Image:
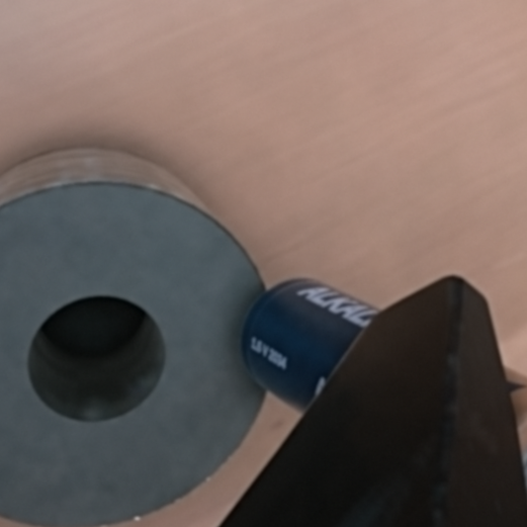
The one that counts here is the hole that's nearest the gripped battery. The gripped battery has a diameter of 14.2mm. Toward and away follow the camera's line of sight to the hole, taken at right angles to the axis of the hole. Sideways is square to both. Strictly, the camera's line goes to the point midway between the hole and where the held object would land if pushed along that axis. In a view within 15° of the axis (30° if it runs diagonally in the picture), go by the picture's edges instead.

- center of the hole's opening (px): [98, 359]
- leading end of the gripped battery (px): [293, 333]
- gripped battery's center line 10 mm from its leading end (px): [331, 356]
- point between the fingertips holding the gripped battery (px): [480, 355]
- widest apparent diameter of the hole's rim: 140 px
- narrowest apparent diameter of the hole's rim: 124 px
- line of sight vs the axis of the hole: 16°
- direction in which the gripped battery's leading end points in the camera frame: [-0.57, -0.11, 0.82]
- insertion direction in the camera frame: [-0.38, -0.10, 0.92]
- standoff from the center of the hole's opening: 3.5 mm
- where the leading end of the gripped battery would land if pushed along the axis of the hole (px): [287, 326]
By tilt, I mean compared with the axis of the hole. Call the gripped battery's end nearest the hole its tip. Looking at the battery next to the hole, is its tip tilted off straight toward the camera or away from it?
Its tip is tilted off toward the camera.
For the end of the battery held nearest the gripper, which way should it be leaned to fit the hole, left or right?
left
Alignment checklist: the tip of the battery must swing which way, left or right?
right
